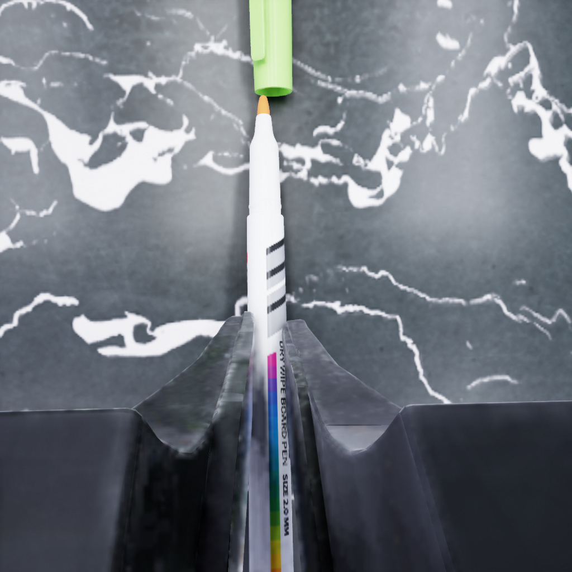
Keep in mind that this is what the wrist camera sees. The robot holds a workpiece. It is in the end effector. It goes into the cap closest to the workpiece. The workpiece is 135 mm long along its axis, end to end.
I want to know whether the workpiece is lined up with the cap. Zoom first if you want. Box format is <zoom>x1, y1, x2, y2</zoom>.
<zoom>180, 60, 320, 200</zoom>
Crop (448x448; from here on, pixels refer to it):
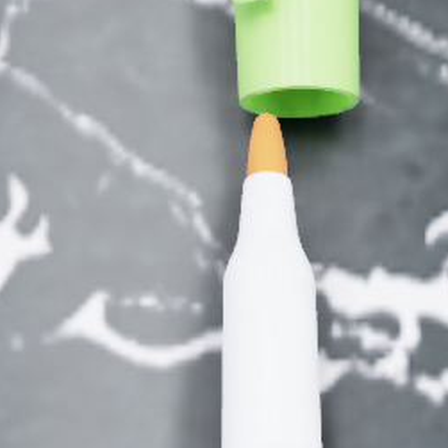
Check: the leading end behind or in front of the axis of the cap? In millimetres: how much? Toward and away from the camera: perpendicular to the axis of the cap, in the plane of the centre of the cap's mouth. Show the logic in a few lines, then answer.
Leading end at (266, 115), cap at (299, 103)
Gap along the axis ≈ 1.8 mm
Pushed straight in, it lands at (265, 94)
Its miss has a component of 9.4 px toward the viewer
Scale that way ≈ 3.01 px/mm
Offset = 9.4 / 3.01 = 3.1 mm
Answer: 3.1 mm in front
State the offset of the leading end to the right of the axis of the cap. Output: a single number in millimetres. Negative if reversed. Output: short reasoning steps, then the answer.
Leading end at (266, 115), cap at (299, 103)
Gap along the axis ≈ 1.8 mm
Pushed straight in, it lands at (265, 94)
Its miss has a component of 33.4 px to the left
Scale that way ≈ 11.23 px/mm
Offset = 33.4 / 11.23 = 3.0 mm
Answer: -3.0
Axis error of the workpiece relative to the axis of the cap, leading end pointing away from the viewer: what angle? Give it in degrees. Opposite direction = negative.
16
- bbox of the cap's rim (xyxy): [247, 88, 350, 116]
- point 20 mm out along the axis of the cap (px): (305, 328)
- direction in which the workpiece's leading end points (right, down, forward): [-0.02, -0.98, 0.20]
